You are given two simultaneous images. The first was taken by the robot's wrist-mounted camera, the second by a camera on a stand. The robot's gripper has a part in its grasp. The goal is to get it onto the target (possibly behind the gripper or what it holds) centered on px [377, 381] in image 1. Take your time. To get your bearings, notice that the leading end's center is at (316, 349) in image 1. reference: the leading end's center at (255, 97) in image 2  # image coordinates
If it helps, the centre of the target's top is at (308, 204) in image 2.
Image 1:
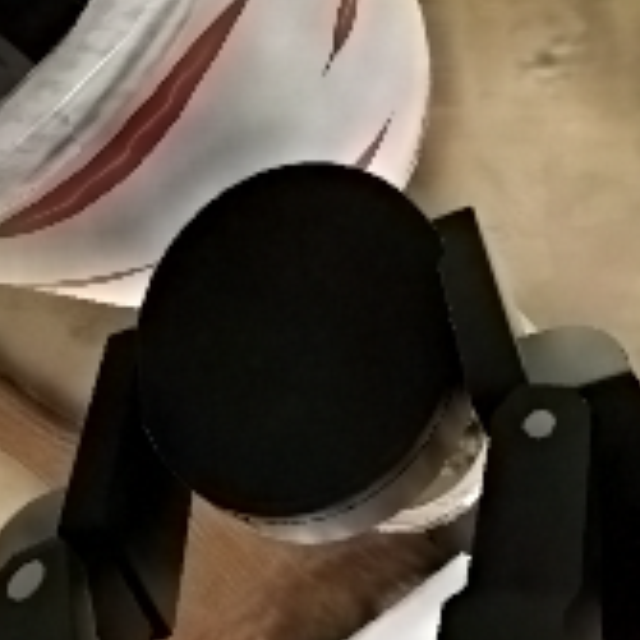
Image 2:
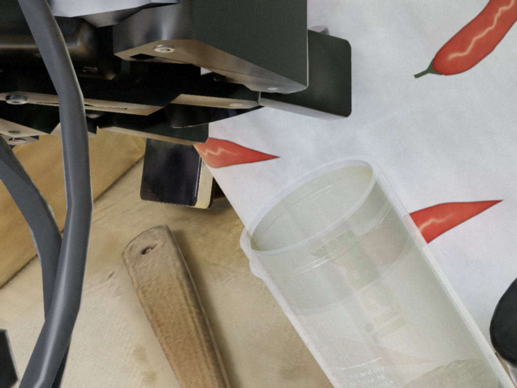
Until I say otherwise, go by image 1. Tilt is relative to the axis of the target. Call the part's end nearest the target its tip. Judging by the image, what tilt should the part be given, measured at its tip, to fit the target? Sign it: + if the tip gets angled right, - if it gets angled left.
-2°
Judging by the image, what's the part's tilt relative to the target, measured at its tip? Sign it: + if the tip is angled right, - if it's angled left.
2°
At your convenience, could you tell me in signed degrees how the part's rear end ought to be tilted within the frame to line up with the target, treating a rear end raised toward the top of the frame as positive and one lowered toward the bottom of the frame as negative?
-17°
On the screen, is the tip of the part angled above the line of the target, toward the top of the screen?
No
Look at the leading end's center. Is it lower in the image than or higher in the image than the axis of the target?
higher
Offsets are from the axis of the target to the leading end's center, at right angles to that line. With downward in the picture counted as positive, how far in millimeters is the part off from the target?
-4.3 mm
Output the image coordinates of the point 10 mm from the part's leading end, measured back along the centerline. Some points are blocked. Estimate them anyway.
(293, 325)
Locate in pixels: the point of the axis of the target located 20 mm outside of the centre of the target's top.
(346, 380)
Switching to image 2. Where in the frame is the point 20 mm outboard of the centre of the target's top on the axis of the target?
(273, 149)
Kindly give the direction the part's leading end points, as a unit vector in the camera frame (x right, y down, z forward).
[0.31, 0.93, 0.18]
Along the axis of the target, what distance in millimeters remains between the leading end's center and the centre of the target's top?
35.0 mm
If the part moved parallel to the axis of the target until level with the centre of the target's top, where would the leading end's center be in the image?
(317, 195)
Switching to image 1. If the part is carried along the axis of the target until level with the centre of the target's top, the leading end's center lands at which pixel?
(374, 355)
